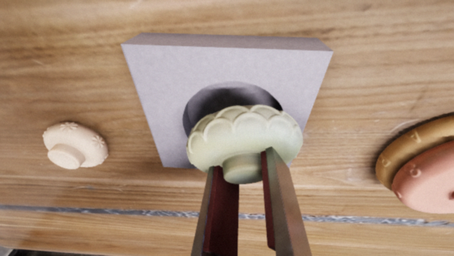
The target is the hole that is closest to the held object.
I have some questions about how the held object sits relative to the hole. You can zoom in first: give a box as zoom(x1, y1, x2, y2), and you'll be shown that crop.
zoom(150, 26, 380, 256)
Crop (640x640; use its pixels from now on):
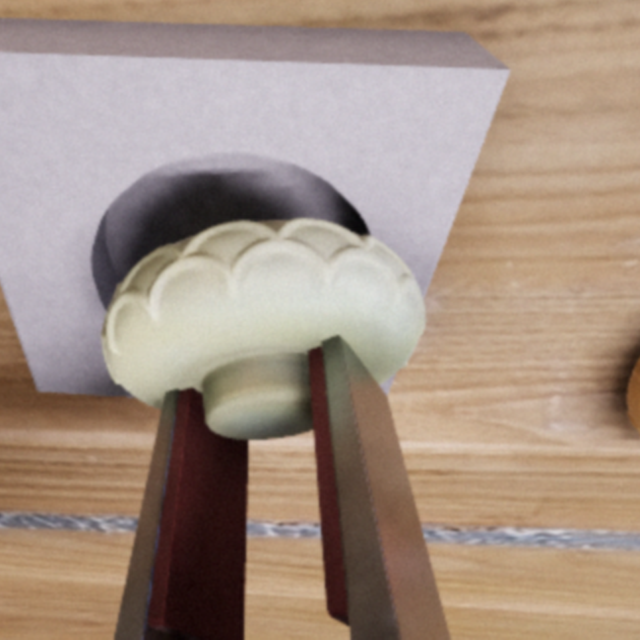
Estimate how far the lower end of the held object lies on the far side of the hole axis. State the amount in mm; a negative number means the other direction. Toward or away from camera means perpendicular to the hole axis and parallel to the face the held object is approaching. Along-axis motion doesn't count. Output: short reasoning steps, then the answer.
Leading end at [256, 304], hole at [231, 284]
Gap along the axis ≈ 8.9 mm
Pushed straight in, it lands at [256, 279]
Its miss has a component of 6.1 px closer to the camera
Scale that way ≈ 3.2 px/mm
Offset = 6.1 / 3.2 = 1.9 mm
Answer: -1.9
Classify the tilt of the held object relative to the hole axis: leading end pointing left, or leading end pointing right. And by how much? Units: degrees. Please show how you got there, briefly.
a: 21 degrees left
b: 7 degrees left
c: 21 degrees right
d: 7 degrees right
Leading end at [256, 304]
20 mm back along its center line: [266, 389]
If it were straight, that would be at [255, 374]
The difference has a component of 13.2 px right
At about 5.03 px/mm, that's 13.2 / 5.03 = 2.6 mm
Its back end leans asin(2.6 / 20) = 7° that way, so its leading end points left
Answer: b
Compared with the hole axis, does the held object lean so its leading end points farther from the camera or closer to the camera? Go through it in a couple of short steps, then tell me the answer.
If it were straight, the held object would be seen about 42° from end-on
It's seen about 59° from end-on
Its back end leans 59 - 42 = 17° farther from the camera, so its leading end points closer to the camera
Answer: closer
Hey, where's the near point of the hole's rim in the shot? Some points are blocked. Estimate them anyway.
[234, 152]
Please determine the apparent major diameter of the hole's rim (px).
285 px
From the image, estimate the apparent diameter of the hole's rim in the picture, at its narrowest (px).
223 px
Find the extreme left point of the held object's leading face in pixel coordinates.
[117, 314]
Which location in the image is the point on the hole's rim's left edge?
[93, 278]
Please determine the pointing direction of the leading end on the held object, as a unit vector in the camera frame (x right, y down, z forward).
[-0.06, -0.83, 0.55]
